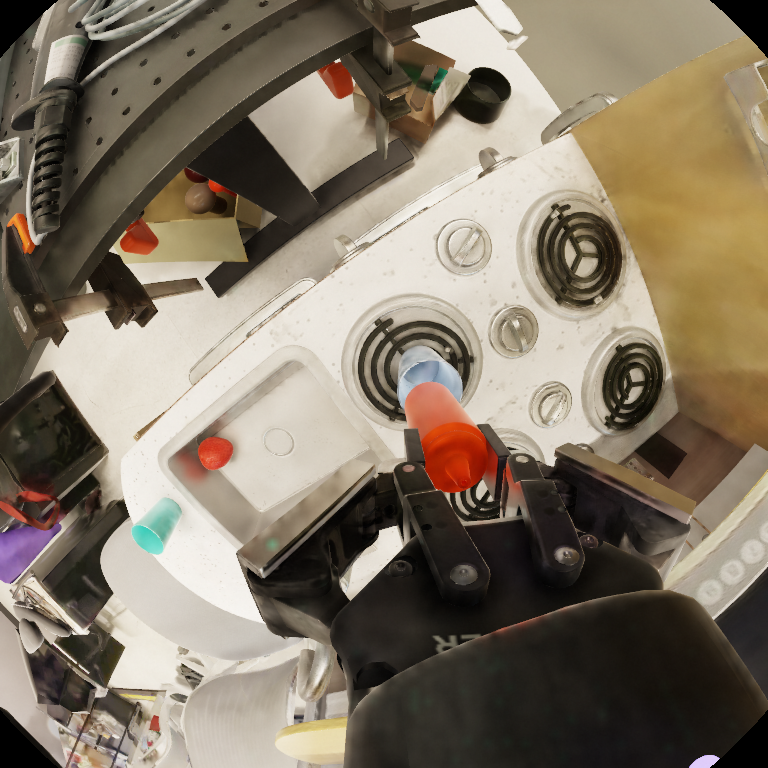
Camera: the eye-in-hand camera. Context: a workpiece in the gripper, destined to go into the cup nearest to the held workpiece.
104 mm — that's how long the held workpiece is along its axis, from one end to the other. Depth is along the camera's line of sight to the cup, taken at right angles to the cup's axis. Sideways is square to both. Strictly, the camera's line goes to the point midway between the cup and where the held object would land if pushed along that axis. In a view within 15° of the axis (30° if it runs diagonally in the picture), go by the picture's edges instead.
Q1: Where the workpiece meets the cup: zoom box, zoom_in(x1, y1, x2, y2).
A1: zoom_in(310, 310, 560, 560)
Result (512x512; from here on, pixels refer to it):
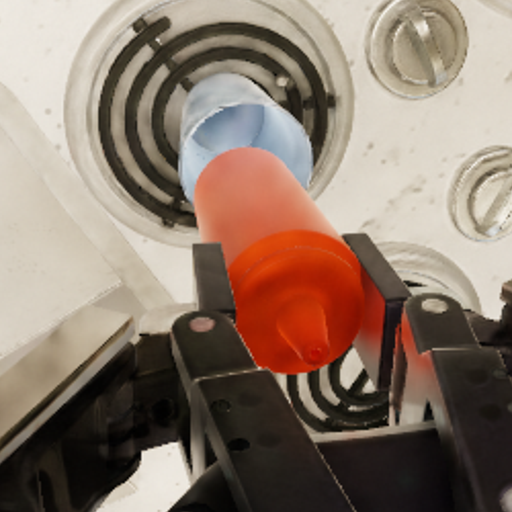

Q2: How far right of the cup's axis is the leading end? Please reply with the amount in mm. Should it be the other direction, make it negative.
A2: -4.9

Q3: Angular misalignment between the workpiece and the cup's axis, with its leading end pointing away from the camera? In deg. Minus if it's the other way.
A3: 5

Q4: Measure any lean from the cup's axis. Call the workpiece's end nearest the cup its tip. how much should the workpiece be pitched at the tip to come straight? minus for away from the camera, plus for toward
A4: +5°

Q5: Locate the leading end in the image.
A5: [244, 195]

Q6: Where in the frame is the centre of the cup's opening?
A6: [246, 167]

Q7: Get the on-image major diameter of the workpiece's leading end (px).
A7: 102 px

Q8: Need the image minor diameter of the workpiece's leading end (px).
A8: 96 px

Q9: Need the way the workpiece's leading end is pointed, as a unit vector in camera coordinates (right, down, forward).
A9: [-0.01, -0.23, 0.97]

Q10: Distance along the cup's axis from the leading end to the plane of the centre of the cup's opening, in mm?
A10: 21.5 mm

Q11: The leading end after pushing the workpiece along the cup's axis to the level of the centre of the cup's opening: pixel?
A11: [234, 173]

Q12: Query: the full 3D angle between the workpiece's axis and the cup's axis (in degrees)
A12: 5 deg
